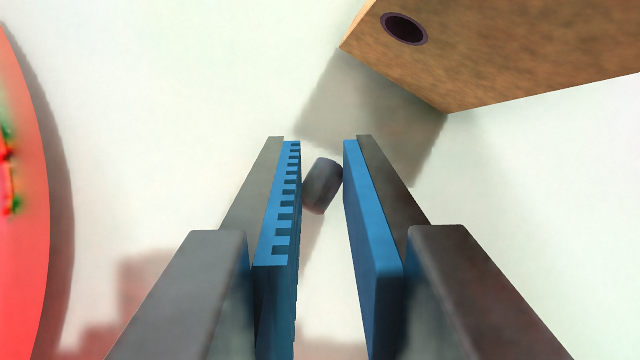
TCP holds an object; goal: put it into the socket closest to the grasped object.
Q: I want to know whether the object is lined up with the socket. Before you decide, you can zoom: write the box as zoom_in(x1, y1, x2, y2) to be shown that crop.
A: zoom_in(230, 0, 500, 270)
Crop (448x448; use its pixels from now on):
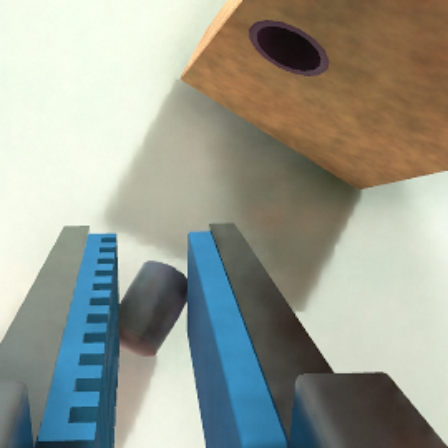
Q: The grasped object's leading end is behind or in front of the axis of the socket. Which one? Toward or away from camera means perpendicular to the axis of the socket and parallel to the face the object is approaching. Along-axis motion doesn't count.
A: behind
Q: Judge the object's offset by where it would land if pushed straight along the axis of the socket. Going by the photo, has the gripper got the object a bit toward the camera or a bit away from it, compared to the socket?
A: A bit away from the camera, 6 mm.
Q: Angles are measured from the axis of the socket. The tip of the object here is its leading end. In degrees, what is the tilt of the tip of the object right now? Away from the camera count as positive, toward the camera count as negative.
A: +21°
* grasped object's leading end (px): (168, 275)
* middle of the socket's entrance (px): (288, 49)
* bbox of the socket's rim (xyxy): [256, 26, 321, 70]
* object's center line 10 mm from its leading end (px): (137, 331)
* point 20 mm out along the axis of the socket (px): (221, 174)
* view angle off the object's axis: 64°
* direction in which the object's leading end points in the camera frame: [0.46, -0.80, 0.39]
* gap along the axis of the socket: 35 mm
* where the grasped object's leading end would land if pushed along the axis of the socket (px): (279, 67)
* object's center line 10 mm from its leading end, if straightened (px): (137, 335)
